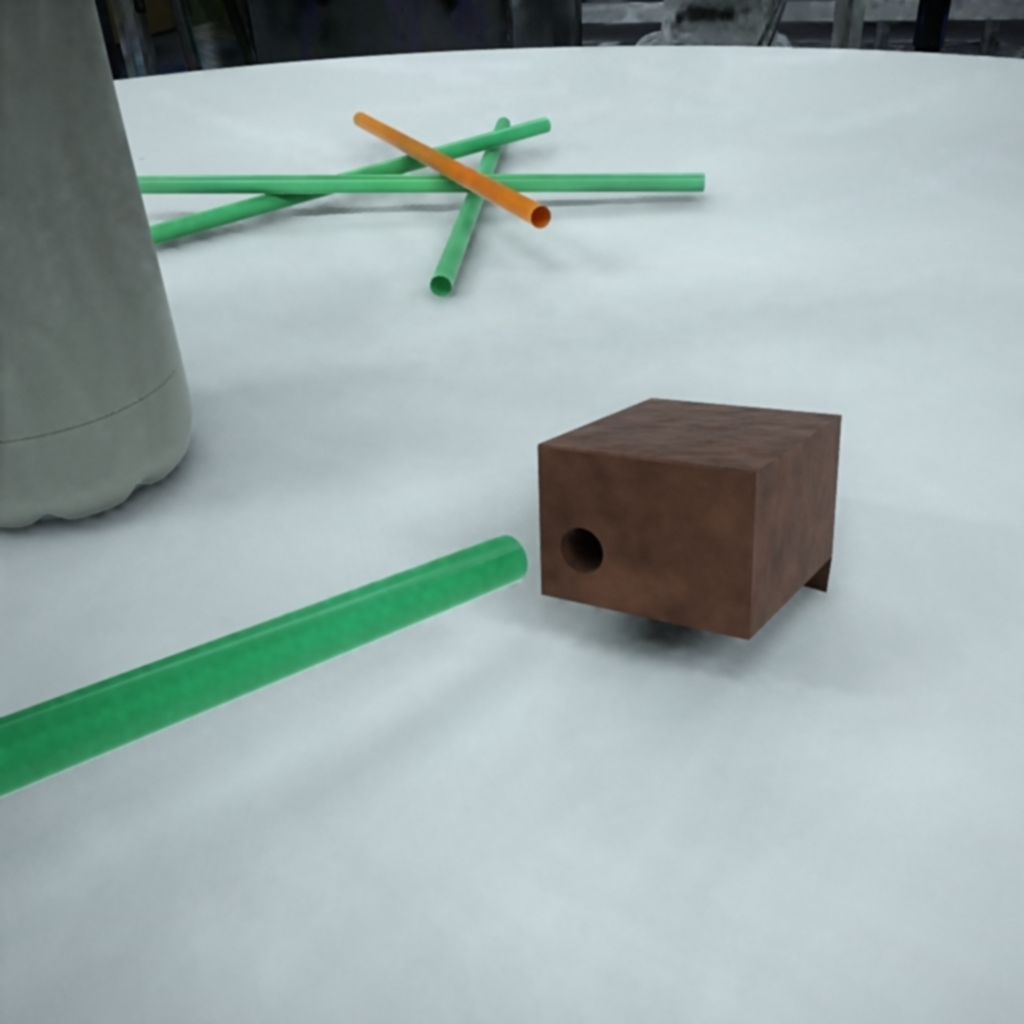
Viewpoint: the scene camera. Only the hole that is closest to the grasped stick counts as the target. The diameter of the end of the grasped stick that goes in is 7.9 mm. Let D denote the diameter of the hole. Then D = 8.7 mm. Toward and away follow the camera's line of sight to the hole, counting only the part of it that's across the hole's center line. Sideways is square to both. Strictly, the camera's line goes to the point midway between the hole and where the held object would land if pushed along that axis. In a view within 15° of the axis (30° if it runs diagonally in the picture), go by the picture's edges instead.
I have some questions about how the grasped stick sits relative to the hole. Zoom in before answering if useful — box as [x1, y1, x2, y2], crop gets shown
[400, 430, 690, 720]
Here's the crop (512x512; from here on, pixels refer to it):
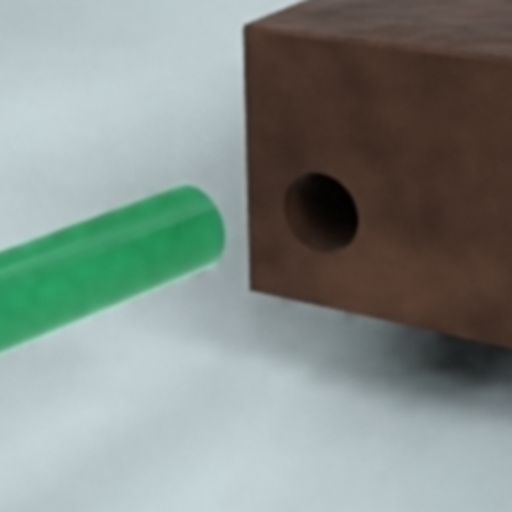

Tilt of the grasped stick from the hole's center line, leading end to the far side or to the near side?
near side

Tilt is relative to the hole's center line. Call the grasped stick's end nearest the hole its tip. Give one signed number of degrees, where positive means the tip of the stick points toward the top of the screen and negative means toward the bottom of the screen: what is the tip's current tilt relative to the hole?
-6

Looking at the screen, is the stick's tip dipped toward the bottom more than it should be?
Yes

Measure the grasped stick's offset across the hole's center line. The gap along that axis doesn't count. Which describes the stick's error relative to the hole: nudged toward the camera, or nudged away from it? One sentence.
It's nudged toward the camera.

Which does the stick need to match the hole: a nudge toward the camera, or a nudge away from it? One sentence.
It needs a nudge away from the camera.

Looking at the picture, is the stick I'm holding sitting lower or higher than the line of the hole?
higher

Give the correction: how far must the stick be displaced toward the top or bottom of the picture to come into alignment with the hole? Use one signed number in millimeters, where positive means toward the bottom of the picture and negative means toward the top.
+4.9 mm

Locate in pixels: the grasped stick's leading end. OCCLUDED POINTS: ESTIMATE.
(192, 226)

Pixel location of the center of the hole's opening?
(320, 213)

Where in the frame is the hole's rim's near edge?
(351, 195)

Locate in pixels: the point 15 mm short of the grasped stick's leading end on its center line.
(71, 274)

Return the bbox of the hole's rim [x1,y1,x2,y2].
[283, 172, 358, 253]

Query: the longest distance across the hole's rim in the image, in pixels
86 px

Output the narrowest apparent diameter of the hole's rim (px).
69 px

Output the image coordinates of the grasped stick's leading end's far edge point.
(167, 242)

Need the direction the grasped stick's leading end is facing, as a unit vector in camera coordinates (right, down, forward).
[0.68, -0.23, 0.70]

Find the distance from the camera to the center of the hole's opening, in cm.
18.0 cm

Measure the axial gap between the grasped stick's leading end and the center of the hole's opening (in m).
0.0241 m

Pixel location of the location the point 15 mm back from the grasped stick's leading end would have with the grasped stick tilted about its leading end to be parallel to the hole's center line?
(91, 282)

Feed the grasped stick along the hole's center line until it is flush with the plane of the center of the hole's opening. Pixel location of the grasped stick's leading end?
(326, 153)

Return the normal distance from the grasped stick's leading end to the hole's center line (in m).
0.0066 m
